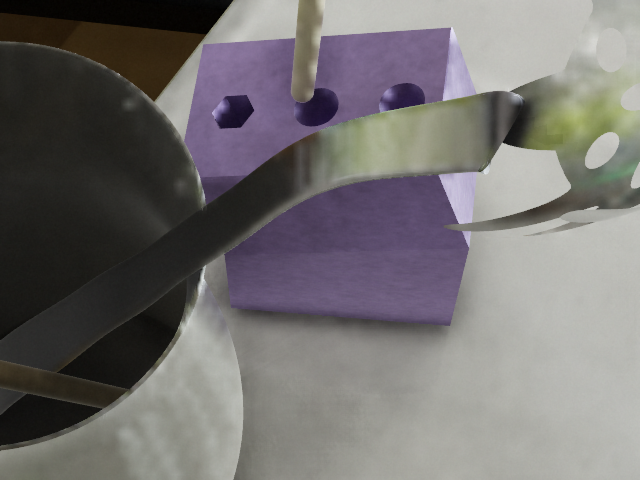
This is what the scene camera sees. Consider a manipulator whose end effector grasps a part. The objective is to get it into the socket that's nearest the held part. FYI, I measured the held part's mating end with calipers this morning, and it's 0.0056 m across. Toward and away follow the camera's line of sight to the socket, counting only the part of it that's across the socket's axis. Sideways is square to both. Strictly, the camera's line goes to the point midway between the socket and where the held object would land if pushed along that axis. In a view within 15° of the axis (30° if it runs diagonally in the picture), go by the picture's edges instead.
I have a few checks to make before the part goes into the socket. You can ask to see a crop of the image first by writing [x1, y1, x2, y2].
[250, 30, 380, 160]
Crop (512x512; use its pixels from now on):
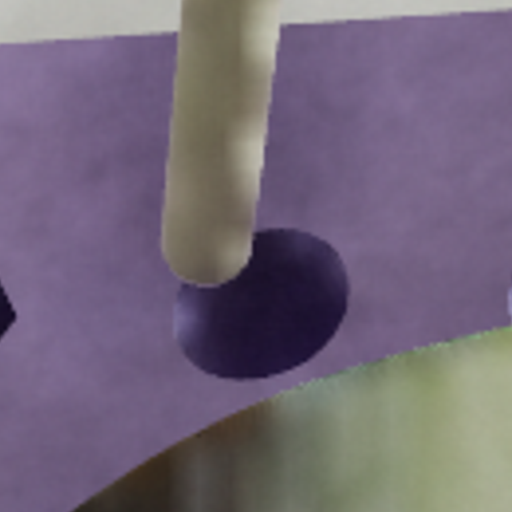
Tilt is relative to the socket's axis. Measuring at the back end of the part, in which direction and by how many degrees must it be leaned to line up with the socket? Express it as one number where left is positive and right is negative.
+16°
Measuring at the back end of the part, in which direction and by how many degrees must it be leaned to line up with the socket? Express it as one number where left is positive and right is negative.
+16°
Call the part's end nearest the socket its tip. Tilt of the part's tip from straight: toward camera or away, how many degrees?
Away, 12°
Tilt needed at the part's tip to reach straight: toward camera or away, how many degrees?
Toward, 12°
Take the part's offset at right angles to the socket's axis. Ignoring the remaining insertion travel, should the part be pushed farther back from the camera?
No.
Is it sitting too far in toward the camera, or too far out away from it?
Too far out away from it
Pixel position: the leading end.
x=204, y=255
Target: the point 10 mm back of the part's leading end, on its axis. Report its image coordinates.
x=214, y=166
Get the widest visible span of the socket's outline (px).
184 px
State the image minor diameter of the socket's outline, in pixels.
142 px
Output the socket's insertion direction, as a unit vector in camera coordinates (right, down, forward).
[0.28, 0.50, 0.82]
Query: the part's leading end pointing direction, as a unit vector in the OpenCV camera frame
[-0.06, 0.45, 0.89]
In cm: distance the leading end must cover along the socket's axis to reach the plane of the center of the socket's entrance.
0.5 cm
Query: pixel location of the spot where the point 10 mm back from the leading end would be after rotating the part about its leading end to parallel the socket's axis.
x=155, y=158
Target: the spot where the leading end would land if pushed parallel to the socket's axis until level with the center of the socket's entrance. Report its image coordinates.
x=229, y=305
